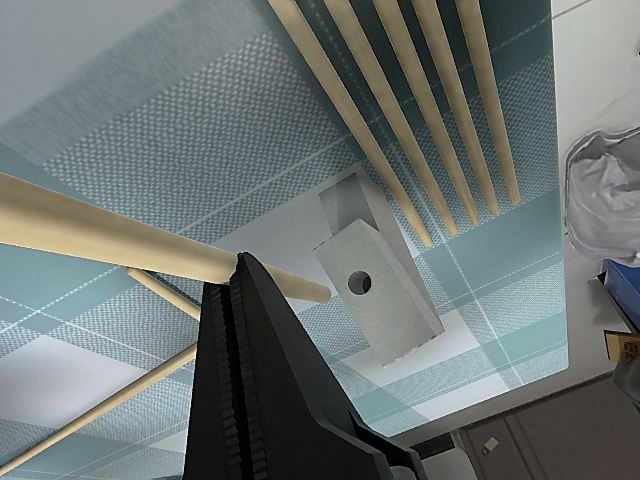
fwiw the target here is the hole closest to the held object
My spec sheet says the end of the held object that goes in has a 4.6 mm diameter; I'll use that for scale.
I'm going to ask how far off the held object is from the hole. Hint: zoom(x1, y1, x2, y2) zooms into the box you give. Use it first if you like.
zoom(270, 260, 430, 420)
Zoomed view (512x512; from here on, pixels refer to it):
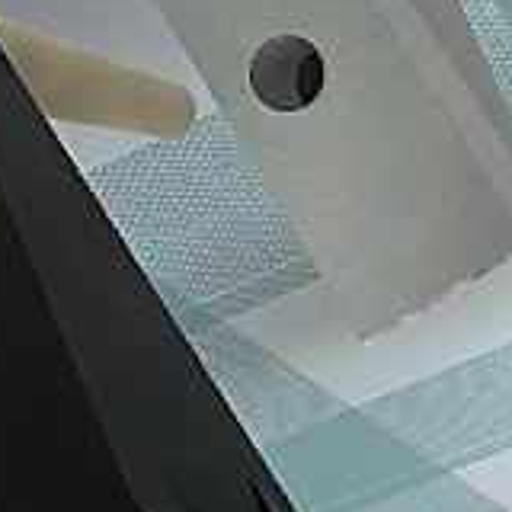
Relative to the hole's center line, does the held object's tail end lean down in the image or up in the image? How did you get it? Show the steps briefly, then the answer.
Leading end at [172, 111]
20 mm back along its center line: [65, 82]
If it were straight, that would be at [72, 103]
The difference has a component of 20.6 px up in the image
At about 16.28 px/mm, that's 20.6 / 16.28 = 1.3 mm
Its tail end leans asin(1.3 / 20) = 4° that way, so its leading end points down in the image
Final answer: Up
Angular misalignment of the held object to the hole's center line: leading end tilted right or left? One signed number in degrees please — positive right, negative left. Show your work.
Leading end at [172, 111]
20 mm back along its center line: [65, 82]
If it were straight, that would be at [72, 103]
The difference has a component of 7.3 px left
At about 15.09 px/mm, that's 7.3 / 15.09 = 0.5 mm
Its tail end leans asin(0.5 / 20) = 1° that way, so its leading end points right
Final answer: 1
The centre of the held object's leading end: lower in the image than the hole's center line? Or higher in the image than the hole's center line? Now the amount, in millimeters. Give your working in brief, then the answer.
Leading end at [172, 111], hole at [286, 73]
Gap along the axis ≈ 16.9 mm
Pushed straight in, it lands at [235, 116]
Its miss has a component of 42.5 px down in the image
Scale that way ≈ 12.07 px/mm
Offset = 42.5 / 12.07 = 3.5 mm
Final answer: Lower, 3.5 mm
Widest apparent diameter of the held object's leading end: 57 px
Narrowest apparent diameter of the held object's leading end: 53 px
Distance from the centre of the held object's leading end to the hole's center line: 5.7 mm
